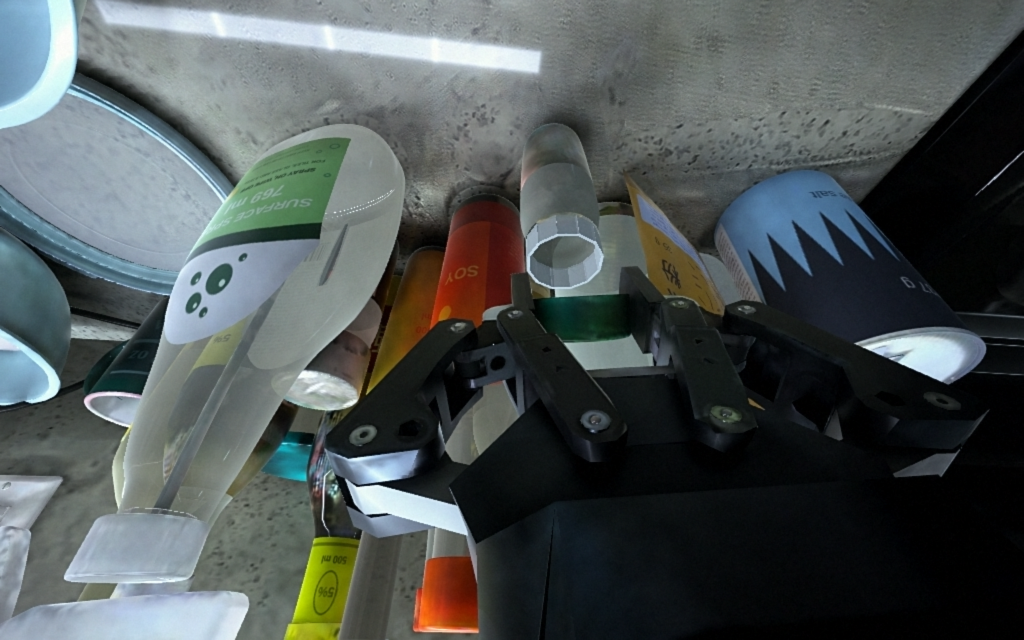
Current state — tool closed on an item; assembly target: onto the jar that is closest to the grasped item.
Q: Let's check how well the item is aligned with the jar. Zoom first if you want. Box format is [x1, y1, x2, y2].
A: [460, 170, 670, 380]
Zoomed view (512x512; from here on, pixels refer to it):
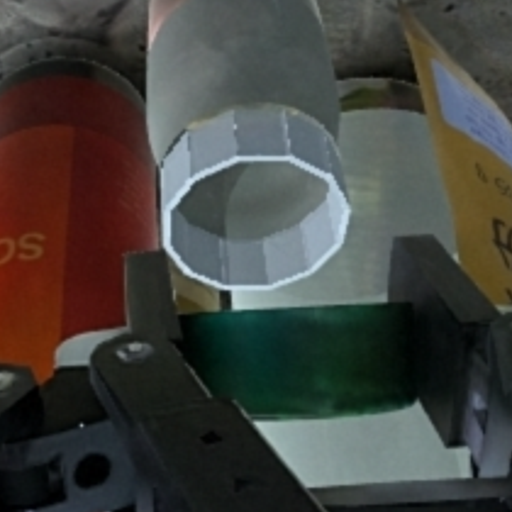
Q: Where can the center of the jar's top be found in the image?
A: (254, 227)
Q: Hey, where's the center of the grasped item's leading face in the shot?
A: (285, 304)
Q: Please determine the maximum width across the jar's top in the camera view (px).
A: 189 px
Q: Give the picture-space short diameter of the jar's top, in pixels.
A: 135 px
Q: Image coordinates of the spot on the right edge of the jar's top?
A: (349, 214)
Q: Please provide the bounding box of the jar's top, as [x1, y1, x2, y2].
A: [162, 154, 349, 290]
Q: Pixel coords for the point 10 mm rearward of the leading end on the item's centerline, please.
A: (289, 362)
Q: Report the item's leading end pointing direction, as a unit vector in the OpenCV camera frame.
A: [-0.07, -1.00, -0.03]
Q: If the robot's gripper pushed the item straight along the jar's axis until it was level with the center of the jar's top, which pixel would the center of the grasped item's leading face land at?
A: (270, 196)
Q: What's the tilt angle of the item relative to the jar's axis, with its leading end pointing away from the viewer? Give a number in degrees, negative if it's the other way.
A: -39.9
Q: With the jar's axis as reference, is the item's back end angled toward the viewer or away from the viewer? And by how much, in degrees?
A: Away, 39.9°
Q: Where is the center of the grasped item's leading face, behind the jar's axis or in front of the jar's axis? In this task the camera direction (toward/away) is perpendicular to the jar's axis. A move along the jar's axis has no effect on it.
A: In front
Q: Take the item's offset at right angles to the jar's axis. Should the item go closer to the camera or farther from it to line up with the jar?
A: Farther
